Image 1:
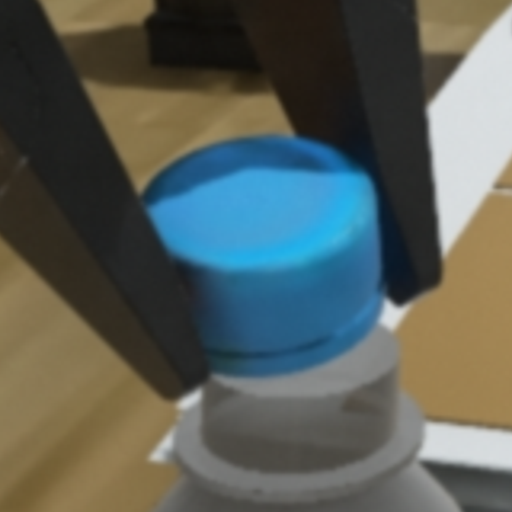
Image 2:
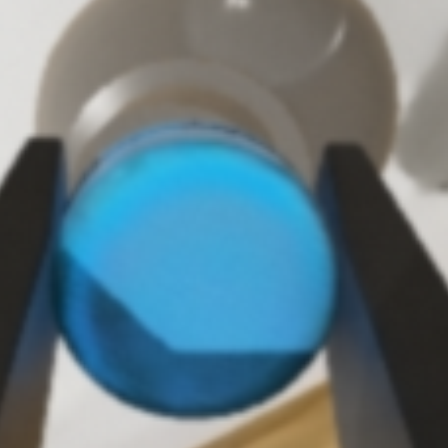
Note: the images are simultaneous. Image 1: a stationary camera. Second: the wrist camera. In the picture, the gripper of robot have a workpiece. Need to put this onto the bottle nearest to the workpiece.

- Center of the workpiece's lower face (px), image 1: (263, 299)
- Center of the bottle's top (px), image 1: (301, 351)
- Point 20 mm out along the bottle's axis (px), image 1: (294, 209)
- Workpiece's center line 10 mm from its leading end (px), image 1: (257, 237)
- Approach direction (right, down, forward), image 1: [0.04, 0.96, 0.28]
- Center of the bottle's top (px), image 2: (171, 203)
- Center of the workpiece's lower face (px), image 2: (191, 253)
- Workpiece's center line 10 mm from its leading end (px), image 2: (196, 274)
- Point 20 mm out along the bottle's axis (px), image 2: (150, 268)
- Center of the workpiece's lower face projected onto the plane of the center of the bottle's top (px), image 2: (196, 232)
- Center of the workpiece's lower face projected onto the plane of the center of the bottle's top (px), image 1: (266, 347)
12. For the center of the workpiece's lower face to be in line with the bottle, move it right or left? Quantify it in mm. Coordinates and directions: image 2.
Left, 3.9 mm
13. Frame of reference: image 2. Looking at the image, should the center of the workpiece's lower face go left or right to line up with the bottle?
Left
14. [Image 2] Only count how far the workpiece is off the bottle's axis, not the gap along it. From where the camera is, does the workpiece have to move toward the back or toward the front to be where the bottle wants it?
front
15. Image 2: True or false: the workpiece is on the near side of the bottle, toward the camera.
False
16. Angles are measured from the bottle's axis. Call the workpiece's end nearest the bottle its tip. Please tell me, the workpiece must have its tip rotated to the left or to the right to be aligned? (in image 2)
To the right.
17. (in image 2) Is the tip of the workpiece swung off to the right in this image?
No.
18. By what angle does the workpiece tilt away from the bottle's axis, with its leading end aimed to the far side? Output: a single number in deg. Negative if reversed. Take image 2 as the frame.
11
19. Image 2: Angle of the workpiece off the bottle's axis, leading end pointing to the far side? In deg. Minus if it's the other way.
11
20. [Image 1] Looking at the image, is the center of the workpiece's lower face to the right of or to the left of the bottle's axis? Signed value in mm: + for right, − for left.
-4.5
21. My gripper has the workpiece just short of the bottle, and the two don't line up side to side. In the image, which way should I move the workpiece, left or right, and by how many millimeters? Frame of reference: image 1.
Right, 4.5 mm
